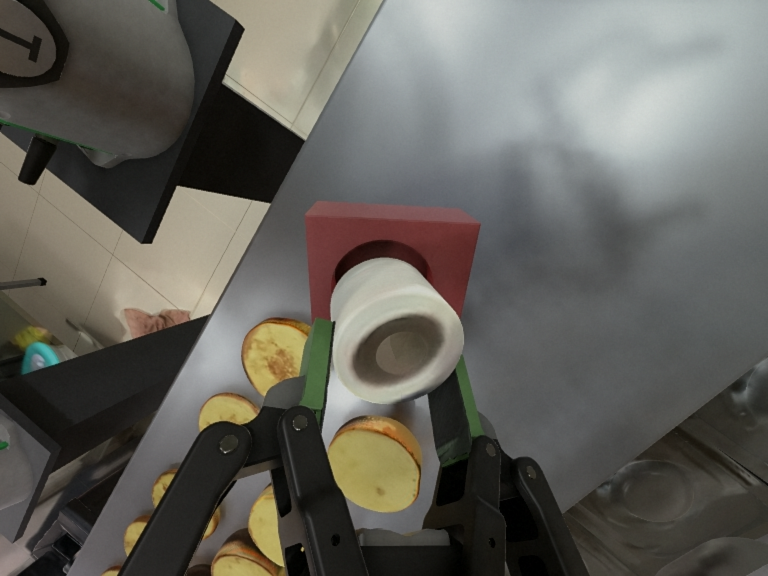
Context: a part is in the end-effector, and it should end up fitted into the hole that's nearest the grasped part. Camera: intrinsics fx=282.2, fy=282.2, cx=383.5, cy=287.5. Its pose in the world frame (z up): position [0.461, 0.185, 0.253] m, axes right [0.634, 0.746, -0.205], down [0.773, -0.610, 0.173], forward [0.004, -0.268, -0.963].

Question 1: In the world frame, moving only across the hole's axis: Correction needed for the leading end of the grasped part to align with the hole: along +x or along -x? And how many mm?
3 mm -x
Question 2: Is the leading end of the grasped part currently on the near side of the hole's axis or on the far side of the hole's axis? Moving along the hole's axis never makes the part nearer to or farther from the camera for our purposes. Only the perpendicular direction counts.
Far side
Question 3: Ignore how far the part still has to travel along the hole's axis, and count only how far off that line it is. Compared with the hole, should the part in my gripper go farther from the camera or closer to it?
It should go closer to the camera.
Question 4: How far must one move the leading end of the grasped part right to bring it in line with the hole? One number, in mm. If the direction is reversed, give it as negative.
2
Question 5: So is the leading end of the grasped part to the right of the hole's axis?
No
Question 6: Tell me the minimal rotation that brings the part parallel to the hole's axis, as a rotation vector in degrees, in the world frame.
[8, -3, -3]
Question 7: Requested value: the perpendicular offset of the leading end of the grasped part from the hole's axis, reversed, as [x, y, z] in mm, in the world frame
[-3.3, 4.9, 1.3]
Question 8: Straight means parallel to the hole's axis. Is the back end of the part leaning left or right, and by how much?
Right, 8.7°
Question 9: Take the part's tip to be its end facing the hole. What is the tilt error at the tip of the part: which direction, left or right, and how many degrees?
Left, 8.7°
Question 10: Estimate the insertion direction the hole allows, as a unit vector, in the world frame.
[-0.38, 0.00, -0.93]
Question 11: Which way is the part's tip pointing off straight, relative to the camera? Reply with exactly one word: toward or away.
away
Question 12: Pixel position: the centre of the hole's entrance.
(382, 289)
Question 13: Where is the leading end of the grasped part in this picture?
(381, 305)
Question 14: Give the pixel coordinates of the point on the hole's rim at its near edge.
(378, 239)
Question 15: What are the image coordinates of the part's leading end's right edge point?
(429, 297)
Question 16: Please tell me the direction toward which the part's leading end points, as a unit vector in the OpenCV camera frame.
[-0.19, -0.39, 0.90]
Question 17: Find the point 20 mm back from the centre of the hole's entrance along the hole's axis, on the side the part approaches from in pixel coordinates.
(384, 306)
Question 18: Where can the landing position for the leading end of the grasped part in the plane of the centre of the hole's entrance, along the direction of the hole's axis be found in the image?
(380, 298)
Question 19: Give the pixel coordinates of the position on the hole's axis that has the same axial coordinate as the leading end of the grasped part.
(383, 296)
